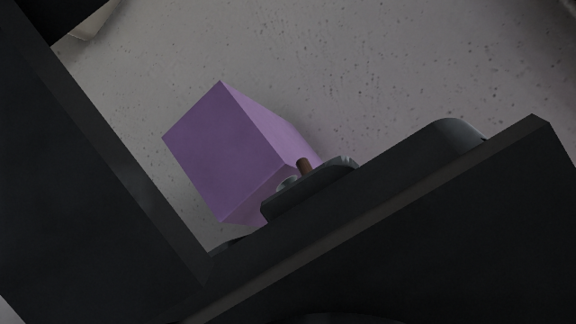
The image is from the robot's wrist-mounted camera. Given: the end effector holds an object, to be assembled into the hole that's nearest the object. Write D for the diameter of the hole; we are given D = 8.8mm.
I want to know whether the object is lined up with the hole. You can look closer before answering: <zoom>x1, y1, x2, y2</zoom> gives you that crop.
<zoom>220, 80, 340, 200</zoom>
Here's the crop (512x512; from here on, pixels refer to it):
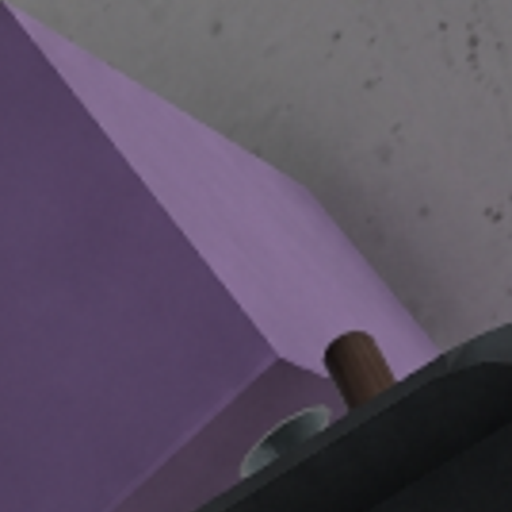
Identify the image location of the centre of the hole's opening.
x=285, y=443
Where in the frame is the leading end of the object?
x=344, y=343
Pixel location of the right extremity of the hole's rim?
x=322, y=413
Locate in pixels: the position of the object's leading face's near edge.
x=337, y=331
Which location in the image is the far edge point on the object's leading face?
x=352, y=355
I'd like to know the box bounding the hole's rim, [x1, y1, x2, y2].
[246, 411, 323, 475]
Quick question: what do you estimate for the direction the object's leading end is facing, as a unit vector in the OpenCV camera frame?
[-0.39, -0.78, 0.49]
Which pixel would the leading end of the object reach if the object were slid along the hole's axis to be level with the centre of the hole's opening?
x=330, y=325
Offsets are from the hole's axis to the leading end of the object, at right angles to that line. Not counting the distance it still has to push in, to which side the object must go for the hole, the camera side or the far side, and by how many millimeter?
To the far side, 16.1 mm.
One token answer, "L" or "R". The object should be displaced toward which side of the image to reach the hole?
L
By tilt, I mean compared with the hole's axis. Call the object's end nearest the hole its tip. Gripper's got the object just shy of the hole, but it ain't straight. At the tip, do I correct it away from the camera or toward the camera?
Toward
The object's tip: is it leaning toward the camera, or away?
away
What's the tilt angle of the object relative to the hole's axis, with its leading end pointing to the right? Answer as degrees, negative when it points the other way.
10.3
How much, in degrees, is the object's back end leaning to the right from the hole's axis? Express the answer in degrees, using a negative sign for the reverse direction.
-10.3
